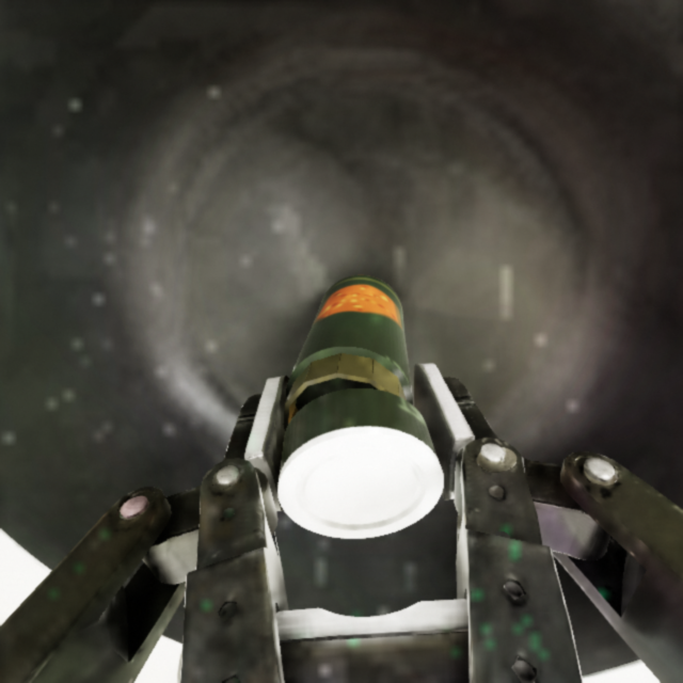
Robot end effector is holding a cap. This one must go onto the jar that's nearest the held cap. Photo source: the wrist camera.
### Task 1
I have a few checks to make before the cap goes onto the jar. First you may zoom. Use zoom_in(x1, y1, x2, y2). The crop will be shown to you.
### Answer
zoom_in(190, 260, 500, 570)
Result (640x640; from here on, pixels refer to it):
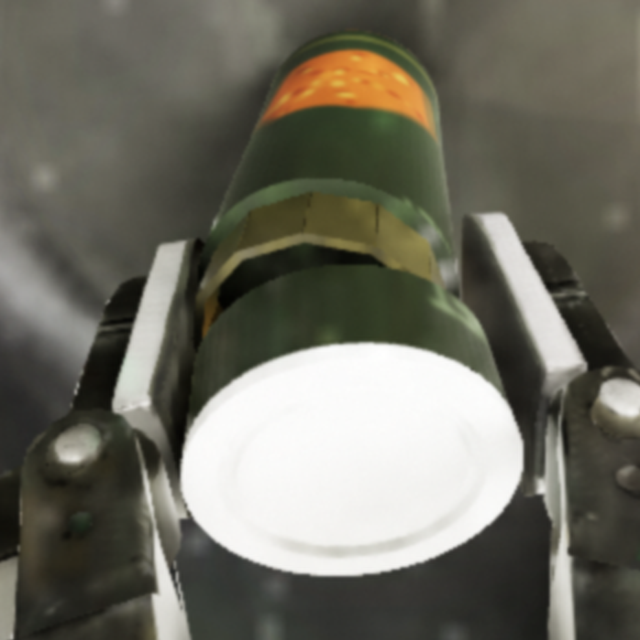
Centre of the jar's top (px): (319, 346)
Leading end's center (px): (343, 383)
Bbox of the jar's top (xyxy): [191, 235, 451, 443]
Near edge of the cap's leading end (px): (361, 264)
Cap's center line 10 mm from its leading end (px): (349, 446)
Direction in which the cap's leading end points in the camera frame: [-0.04, -0.51, 0.86]
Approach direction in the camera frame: [0.11, -0.45, 0.89]
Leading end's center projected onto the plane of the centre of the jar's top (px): (345, 361)
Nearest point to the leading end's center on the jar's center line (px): (315, 368)
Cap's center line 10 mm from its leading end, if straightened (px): (336, 442)

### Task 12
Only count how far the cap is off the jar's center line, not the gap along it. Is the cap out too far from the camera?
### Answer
Yes

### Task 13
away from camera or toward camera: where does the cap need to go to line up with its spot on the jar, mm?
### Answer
toward camera, 1.8 mm

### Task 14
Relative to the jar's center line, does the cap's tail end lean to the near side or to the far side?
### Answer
Far side

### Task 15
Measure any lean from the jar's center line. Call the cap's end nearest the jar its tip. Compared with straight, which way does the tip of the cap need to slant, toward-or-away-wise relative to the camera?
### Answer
Away from the camera

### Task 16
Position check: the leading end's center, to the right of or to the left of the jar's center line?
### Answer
Right

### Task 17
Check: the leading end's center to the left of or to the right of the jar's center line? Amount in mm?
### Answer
3.9 mm right
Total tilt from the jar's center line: 9.8°
